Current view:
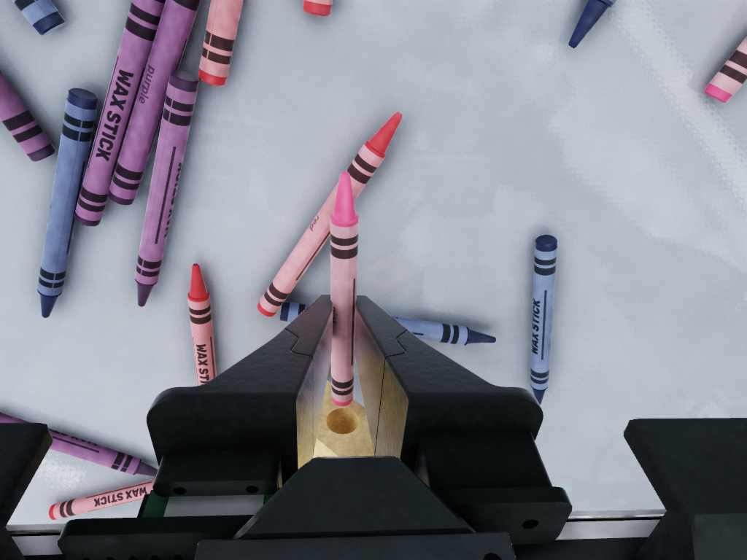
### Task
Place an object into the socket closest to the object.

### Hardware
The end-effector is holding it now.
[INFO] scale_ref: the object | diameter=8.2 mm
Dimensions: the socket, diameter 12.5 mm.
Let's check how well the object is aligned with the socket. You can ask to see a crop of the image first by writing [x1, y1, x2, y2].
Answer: [280, 300, 420, 440]
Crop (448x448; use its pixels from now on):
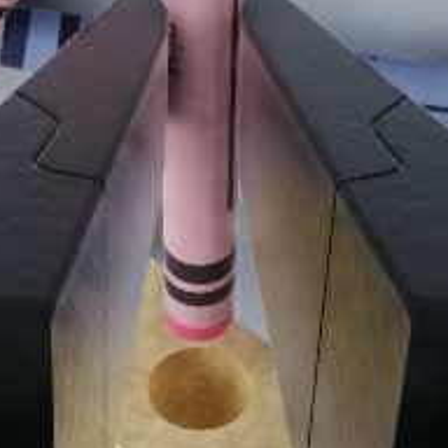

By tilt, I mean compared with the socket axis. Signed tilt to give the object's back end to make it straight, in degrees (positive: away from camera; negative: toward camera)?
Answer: +3°
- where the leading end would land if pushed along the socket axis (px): [198, 357]
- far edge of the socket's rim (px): [201, 346]
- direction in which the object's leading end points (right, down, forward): [-0.05, 0.80, 0.60]
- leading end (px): [199, 317]
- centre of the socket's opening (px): [200, 387]

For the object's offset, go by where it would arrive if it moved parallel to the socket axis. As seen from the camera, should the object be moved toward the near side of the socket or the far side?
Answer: near

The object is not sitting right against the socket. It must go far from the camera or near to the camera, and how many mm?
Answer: Near to the camera, by 4.6 mm.
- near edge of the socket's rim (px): [199, 430]
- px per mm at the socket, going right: 8.4
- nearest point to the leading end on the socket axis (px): [201, 346]
